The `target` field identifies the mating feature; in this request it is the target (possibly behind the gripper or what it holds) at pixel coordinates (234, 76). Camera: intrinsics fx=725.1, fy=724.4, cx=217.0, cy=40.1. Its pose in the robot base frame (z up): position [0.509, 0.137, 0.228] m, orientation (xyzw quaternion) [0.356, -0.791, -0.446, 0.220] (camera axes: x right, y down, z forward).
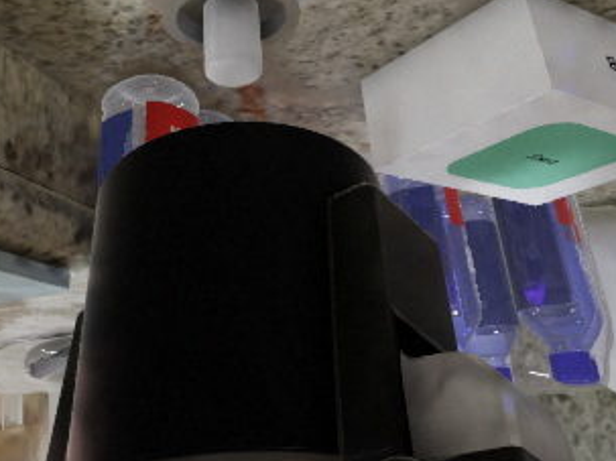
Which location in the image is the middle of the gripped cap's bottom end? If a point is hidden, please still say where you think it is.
(239, 208)
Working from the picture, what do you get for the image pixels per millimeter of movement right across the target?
4.8
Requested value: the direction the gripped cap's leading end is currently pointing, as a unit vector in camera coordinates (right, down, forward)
[-0.01, -0.70, 0.71]
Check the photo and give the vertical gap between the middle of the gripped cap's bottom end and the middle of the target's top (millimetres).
29.0 mm
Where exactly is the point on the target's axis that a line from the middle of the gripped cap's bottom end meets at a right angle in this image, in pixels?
(240, 214)
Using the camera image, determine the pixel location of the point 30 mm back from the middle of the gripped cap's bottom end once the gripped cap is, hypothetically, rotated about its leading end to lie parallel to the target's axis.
(248, 390)
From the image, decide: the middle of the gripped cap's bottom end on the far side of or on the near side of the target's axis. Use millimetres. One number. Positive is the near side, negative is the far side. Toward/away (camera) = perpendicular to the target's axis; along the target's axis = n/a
3.4
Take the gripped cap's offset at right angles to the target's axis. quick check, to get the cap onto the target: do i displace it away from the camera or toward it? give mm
away from the camera, 3.4 mm
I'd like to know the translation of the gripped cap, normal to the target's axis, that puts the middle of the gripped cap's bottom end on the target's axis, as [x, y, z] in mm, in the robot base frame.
[-2.8, 1.9, 0.0]
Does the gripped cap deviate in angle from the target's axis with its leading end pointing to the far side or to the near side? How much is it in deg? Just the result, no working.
Far side, 15.0 deg
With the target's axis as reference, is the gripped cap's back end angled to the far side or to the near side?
Near side
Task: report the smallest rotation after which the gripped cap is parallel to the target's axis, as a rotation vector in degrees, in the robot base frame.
[-9, -12, 0]
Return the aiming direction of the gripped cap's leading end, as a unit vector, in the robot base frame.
[-0.21, 0.16, -0.97]
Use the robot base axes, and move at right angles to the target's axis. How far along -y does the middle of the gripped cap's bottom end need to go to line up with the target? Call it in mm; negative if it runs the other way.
-1.9
